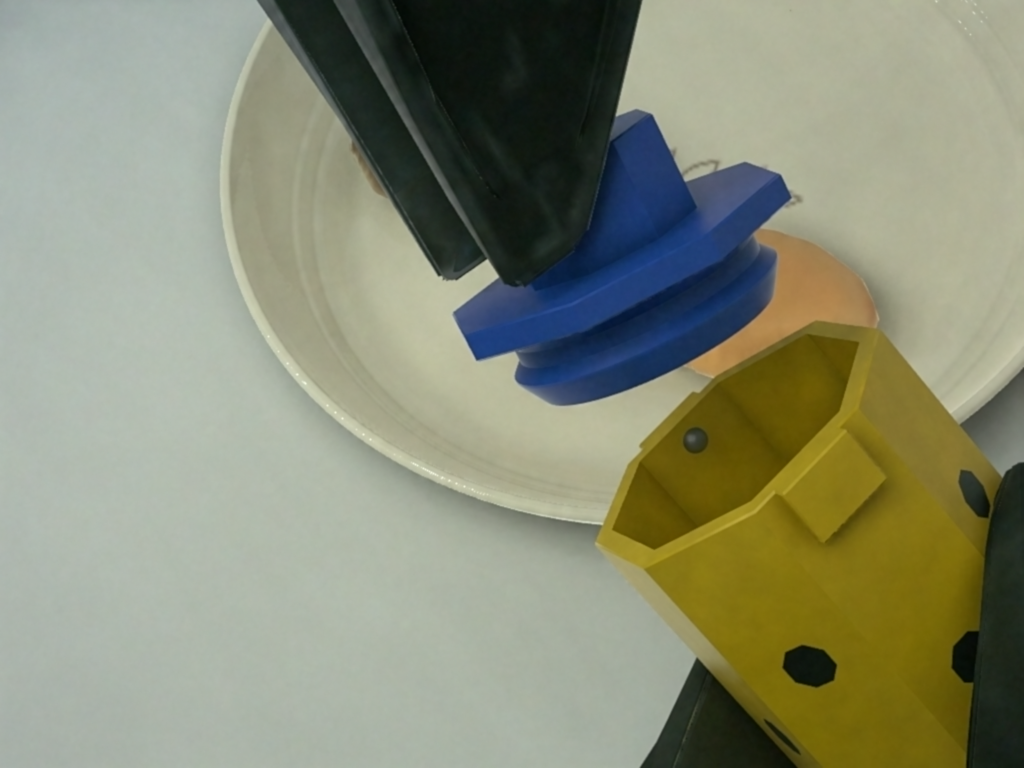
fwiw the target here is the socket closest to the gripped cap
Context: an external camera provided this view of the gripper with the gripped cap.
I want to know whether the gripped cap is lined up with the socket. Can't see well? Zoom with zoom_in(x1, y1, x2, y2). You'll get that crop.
zoom_in(470, 180, 980, 690)
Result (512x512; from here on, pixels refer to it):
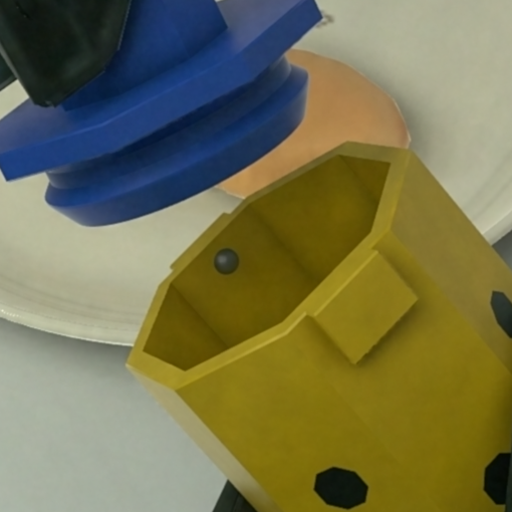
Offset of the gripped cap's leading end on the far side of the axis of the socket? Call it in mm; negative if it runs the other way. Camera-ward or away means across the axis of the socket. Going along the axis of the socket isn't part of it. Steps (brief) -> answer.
Leading end at (189, 163), socket at (263, 259)
Gap along the axis ≈ 17.6 mm
Pushed straight in, it lands at (269, 256)
Its miss has a component of 1.7 px nearer to the camera
Scale that way ≈ 2.62 px/mm
Offset = 1.7 / 2.62 = 0.6 mm
=> -0.6
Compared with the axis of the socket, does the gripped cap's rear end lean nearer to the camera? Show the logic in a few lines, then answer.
If it were straight, the gripped cap would be seen about 72° from end-on
It's seen about 76° from end-on
Its rear end leans 76 - 72 = 4° further from the camera, so its leading end points nearer to the camera
=> No
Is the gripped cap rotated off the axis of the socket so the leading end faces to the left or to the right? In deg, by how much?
Left, 14°
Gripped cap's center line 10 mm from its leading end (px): (156, 98)
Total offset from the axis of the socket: 1.1 mm
